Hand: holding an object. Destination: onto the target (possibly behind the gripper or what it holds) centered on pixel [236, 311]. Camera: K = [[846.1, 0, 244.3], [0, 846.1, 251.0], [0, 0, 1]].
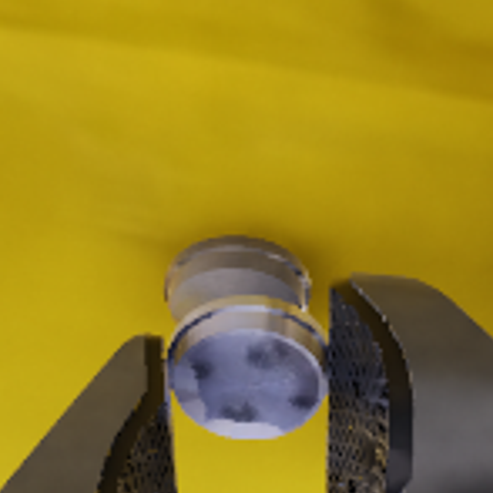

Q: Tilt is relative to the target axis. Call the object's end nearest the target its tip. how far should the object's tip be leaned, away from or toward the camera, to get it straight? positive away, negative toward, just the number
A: -12°
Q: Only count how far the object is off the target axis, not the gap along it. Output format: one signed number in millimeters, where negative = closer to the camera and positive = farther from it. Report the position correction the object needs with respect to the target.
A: 6.6
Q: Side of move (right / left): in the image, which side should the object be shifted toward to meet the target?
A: Left
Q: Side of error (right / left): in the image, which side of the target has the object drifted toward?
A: Right
